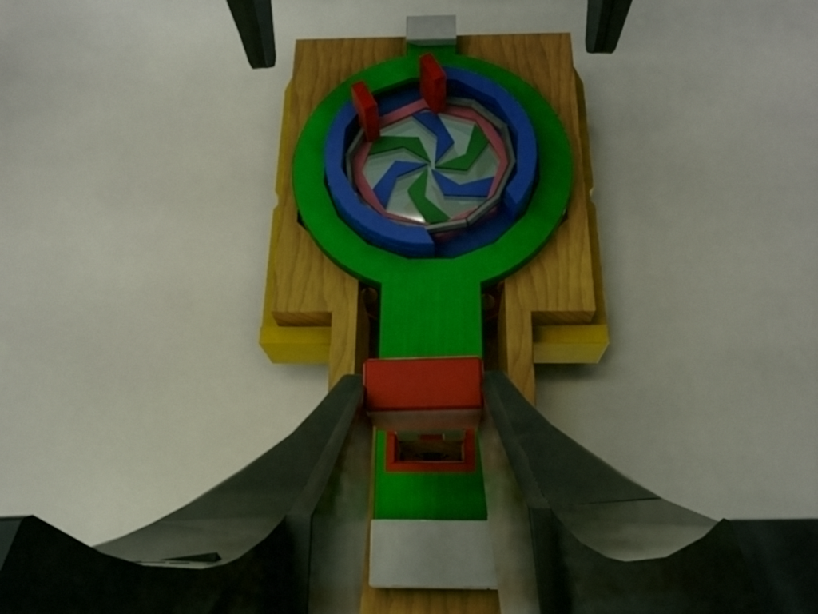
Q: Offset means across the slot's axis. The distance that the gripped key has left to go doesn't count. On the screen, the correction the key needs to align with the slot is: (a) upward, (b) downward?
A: (b) downward

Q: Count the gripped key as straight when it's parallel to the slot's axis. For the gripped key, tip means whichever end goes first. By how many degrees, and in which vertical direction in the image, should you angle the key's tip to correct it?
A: 3.5° down

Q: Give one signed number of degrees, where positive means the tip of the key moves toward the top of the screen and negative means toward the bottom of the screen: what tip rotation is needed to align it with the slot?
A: -3.5
